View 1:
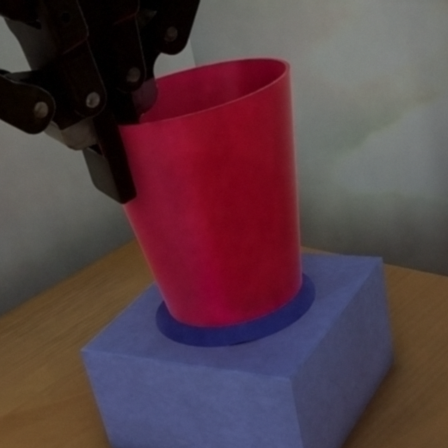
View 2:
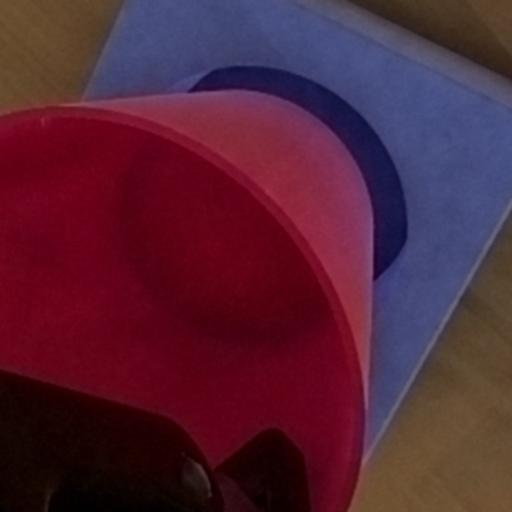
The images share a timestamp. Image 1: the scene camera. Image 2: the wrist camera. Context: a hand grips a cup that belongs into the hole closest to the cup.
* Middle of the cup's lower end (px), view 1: (234, 292)
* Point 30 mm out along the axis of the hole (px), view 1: (220, 237)
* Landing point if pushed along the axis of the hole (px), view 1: (236, 301)
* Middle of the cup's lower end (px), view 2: (241, 218)
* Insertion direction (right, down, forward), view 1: [0.22, 0.84, 0.49]
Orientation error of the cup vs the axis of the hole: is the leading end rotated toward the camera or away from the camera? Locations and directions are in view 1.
Toward
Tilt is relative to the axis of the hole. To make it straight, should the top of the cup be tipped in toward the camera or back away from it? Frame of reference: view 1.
It should be tipped 2 degrees in toward the camera.
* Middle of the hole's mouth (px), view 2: (249, 218)
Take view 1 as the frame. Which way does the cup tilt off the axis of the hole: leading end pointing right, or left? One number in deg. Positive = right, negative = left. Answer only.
1
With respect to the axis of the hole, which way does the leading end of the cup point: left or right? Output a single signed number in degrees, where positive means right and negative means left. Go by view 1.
1
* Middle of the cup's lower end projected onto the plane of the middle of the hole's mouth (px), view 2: (245, 214)
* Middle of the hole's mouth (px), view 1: (234, 302)
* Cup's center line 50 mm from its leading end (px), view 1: (207, 179)
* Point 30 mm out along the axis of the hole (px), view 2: (215, 255)
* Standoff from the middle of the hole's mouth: 4.0 mm
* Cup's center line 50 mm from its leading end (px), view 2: (164, 296)
